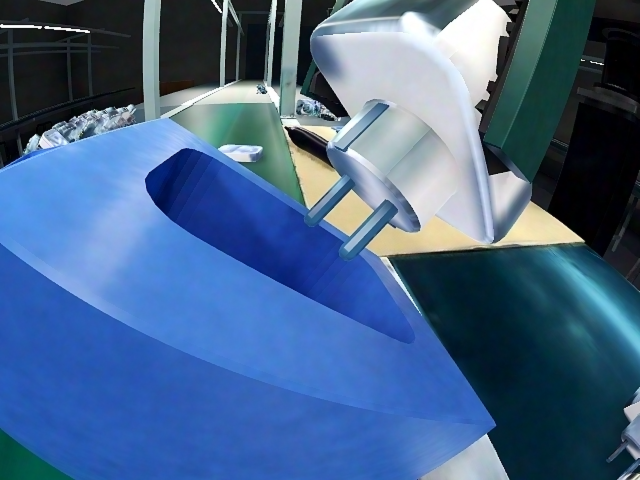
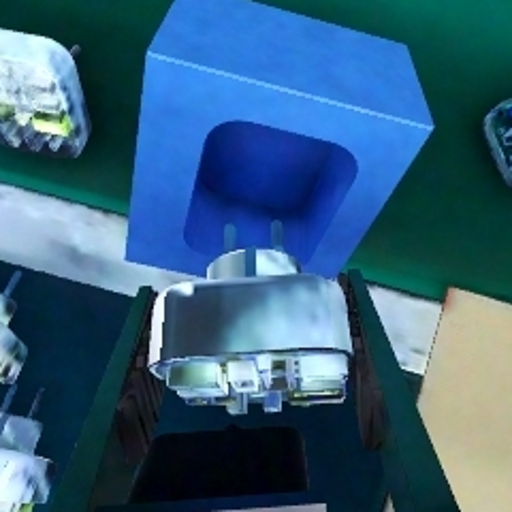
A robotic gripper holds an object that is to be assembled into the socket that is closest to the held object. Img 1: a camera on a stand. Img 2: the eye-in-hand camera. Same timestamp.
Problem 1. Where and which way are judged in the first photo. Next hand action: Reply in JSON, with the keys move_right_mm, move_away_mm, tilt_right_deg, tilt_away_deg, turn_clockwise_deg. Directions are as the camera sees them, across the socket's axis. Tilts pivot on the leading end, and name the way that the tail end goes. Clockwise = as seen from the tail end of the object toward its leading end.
{"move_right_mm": -6.3, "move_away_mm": -0.2, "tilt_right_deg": -6, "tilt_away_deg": -13, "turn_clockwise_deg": 19}
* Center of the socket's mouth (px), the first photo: (295, 237)
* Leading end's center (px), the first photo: (322, 239)
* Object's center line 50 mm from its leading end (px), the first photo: (434, 123)
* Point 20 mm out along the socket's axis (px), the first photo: (340, 181)
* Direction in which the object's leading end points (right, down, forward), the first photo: [-0.69, 0.72, 0.01]
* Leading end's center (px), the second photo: (252, 222)
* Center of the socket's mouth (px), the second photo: (262, 207)
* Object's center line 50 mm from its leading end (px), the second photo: (257, 353)
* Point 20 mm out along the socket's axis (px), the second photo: (258, 246)
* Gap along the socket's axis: 4.3 mm
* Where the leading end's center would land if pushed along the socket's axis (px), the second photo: (253, 214)
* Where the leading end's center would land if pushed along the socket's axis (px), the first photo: (313, 251)
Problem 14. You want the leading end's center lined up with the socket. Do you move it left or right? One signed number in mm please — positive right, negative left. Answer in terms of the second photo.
3.3
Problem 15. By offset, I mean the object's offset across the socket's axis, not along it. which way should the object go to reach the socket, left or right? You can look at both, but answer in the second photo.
right
